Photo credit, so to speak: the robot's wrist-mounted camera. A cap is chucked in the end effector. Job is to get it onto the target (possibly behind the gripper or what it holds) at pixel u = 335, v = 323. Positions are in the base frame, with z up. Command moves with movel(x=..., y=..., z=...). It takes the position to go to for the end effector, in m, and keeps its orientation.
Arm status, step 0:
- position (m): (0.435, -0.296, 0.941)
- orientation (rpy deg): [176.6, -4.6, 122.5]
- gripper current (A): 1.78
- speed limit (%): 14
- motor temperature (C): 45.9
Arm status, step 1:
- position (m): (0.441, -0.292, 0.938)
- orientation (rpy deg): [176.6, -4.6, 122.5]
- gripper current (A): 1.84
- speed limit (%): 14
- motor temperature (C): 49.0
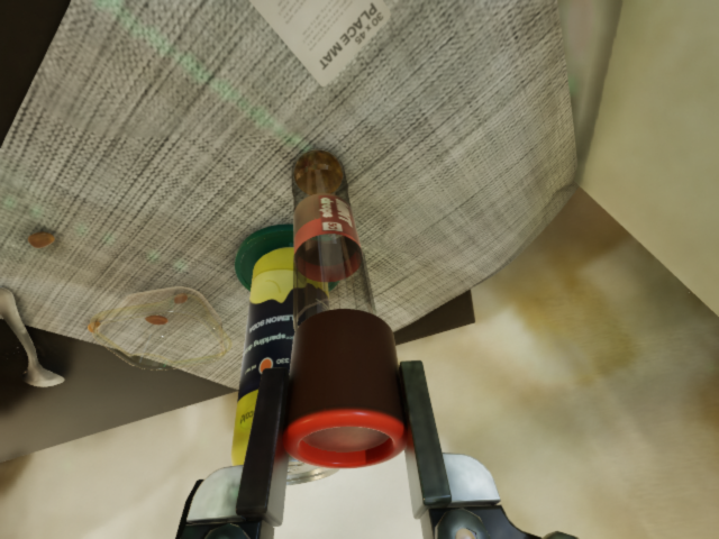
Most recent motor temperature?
49.0 C

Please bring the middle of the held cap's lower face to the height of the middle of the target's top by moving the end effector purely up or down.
movel(x=0.441, y=-0.292, z=0.930)

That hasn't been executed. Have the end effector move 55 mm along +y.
movel(x=0.441, y=-0.237, z=0.938)

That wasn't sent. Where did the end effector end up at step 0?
(0.435, -0.296, 0.941)
